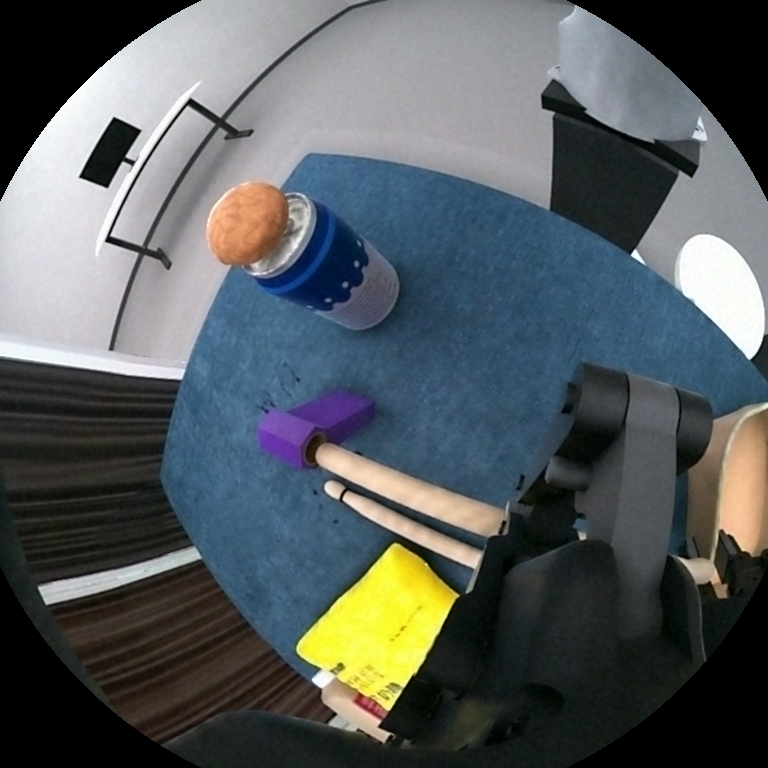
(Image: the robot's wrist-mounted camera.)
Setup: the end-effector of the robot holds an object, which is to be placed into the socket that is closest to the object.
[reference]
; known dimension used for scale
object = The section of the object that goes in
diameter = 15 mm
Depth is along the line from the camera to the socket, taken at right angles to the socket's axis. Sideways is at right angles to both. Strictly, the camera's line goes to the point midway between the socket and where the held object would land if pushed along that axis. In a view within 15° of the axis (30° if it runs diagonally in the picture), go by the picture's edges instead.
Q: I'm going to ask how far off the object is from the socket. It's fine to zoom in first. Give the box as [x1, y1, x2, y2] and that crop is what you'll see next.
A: [280, 380, 400, 500]
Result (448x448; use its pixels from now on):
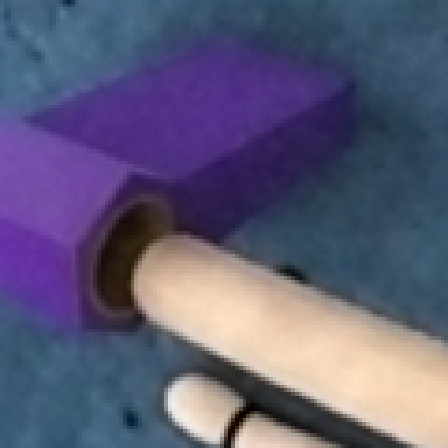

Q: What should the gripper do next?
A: Swing the object's back end 2 degrees toward the top of the picture and 5 degrees away from the viewer, pivoting on its leading end. Shift the object 4 mm toward the viewer. Then guide it straight in.
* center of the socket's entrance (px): (133,257)
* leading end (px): (152,269)
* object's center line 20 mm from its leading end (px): (246,314)
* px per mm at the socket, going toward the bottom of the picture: 6.2
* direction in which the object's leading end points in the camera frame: [-0.84, -0.21, 0.51]
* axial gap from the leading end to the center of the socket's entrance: 2 mm
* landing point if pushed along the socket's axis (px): (144,265)
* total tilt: 5 degrees
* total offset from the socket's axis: 4 mm
